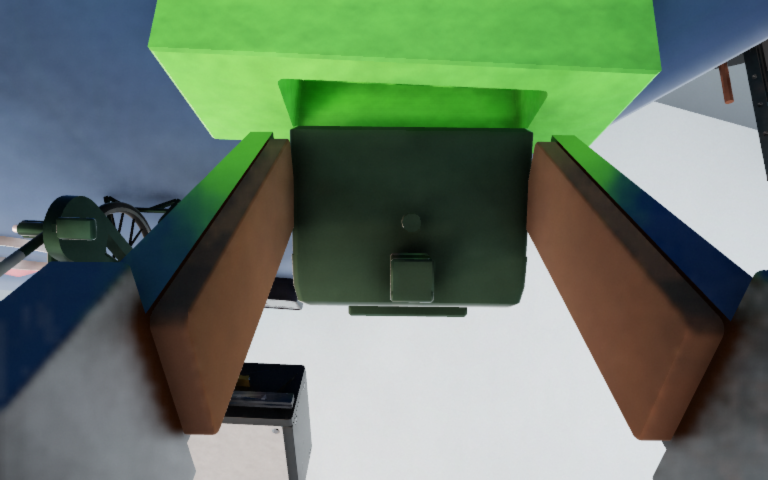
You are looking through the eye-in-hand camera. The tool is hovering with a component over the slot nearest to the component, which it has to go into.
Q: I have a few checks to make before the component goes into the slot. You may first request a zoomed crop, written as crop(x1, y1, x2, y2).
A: crop(180, 0, 630, 450)
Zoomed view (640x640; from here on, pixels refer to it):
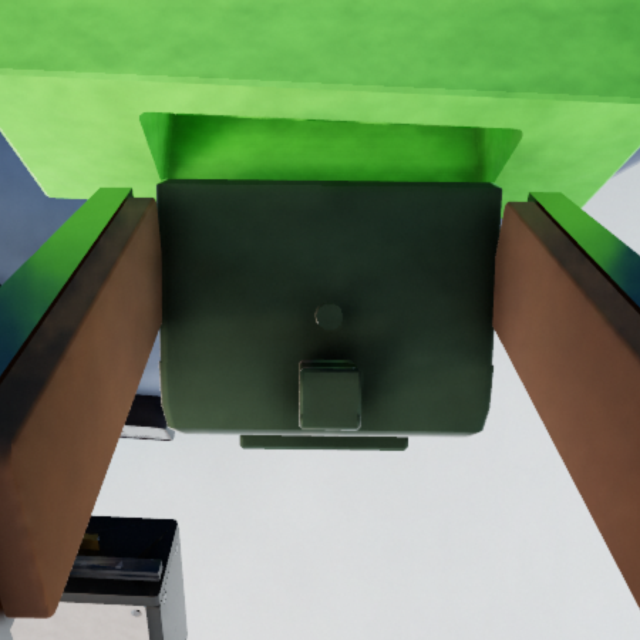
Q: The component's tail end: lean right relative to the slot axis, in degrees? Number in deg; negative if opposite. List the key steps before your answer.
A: Leading end at [326, 187]
30 mm back along its center line: [323, 414]
If it were straight, that would be at [319, 415]
The difference has a component of 3.8 px right
At about 7.91 px/mm, that's 3.8 / 7.91 = 0.5 mm
Its tail end leans asin(0.5 / 30) = 1° that way, so its leading end points left
Answer: 1
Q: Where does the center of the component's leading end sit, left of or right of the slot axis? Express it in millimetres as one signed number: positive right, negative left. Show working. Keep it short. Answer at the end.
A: Leading end at [326, 187], slot at [327, 159]
Gap along the axis ≈ 4.0 mm
Pushed straight in, it lands at [327, 160]
Its miss has a component of 0.8 px right
Scale that way ≈ 7.58 px/mm
Offset = 0.8 / 7.58 = 0.1 mm
Answer: 0.1
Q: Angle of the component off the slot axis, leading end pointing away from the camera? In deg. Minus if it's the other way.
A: -20
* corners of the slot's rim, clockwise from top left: [136, 111], [527, 129], [483, 199], [162, 184]
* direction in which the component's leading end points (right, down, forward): [0.01, -1.00, -0.09]
